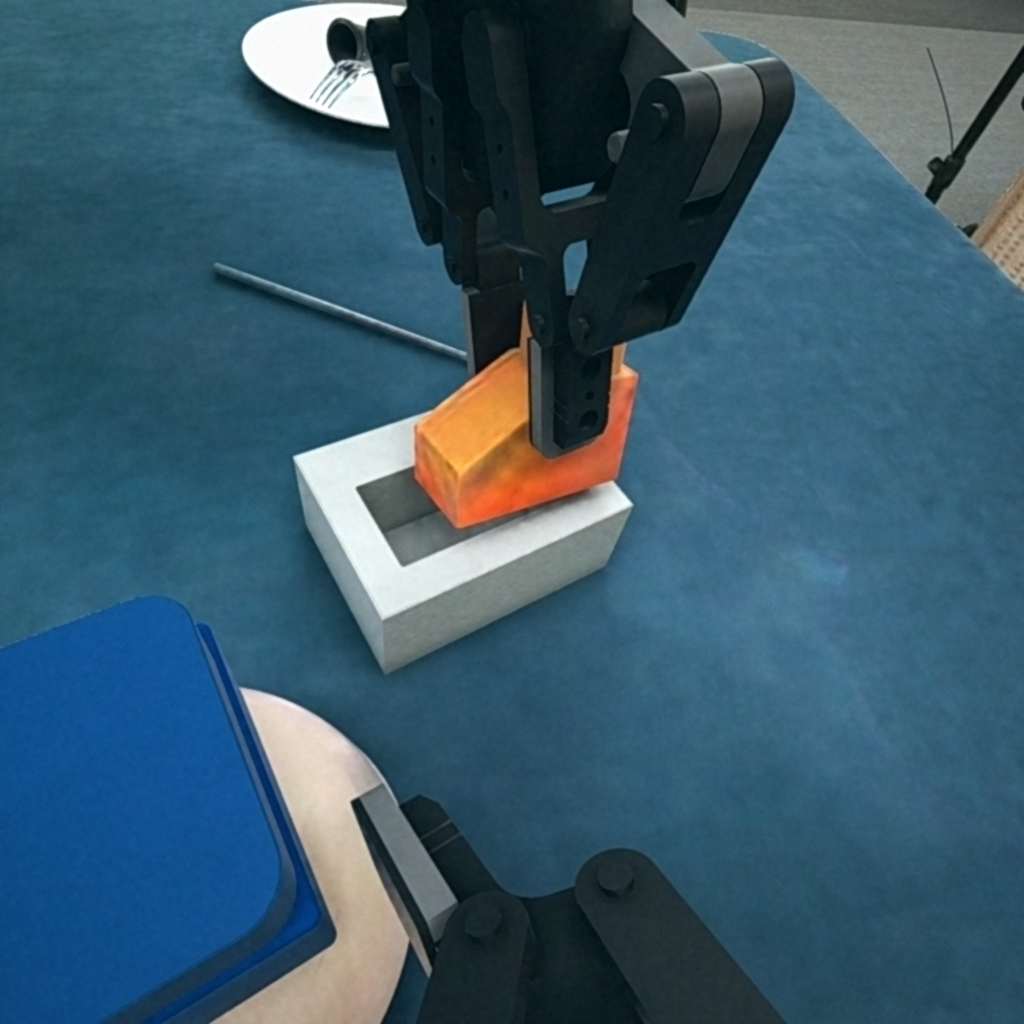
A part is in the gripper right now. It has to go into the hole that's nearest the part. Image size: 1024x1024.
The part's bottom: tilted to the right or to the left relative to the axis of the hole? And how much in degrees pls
5° right
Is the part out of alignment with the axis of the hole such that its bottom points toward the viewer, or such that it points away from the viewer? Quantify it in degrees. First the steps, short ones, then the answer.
If it were straight, the part would be seen about 40° from end-on
It's seen about 56° from end-on
Its top leans 56 - 40 = 16° away from the viewer, so its bottom points toward the viewer
=> 16° toward
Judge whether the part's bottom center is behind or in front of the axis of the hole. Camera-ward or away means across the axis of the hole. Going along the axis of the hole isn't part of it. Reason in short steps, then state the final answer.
Bottom at (517, 477), hole at (467, 490)
Gap along the axis ≈ 8.7 mm
Pushed straight in, it lands at (514, 493)
Its miss has a component of 5.2 px away from the viewer
Scale that way ≈ 2.26 px/mm
Offset = 5.2 / 2.26 = 2.3 mm
=> behind
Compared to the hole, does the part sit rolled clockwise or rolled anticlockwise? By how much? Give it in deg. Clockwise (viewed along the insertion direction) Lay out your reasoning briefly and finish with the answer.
Across its bottom, its midline runs from (434, 501) to (591, 456)
Matched to the hole, that would run from (436, 503) to (589, 454)
So it's rolled about 2° clockwise
=> 2° clockwise
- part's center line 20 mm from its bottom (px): (522, 425)
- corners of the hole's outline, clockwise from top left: (354, 487), (521, 426), (574, 493), (401, 567)
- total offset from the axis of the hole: 16.4 mm
